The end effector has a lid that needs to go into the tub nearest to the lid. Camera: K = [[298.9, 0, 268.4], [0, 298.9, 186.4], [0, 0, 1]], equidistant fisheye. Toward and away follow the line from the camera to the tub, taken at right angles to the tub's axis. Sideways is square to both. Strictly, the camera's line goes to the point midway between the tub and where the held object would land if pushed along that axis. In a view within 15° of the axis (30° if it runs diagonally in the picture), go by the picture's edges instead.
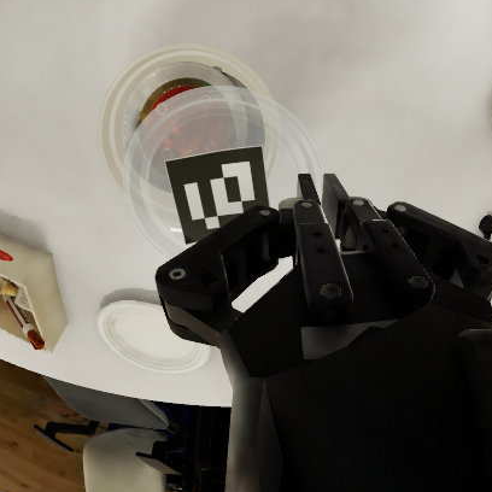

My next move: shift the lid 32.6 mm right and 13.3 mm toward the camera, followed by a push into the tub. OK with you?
No. That move goes the wrong way. Shift the lid 32.6 mm left and 13.3 mm toward the camera. Then push it straight in.

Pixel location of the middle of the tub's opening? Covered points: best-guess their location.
[183, 142]

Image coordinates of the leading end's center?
[221, 188]

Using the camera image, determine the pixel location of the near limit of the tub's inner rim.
[227, 58]

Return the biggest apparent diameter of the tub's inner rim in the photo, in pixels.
179 px

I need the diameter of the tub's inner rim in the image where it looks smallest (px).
171 px

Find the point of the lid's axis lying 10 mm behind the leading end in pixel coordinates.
[219, 195]

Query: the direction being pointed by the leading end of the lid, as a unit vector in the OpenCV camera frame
[-0.04, -0.38, 0.92]

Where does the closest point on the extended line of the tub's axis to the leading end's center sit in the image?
[182, 144]

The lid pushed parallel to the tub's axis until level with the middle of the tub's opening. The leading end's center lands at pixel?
[222, 186]
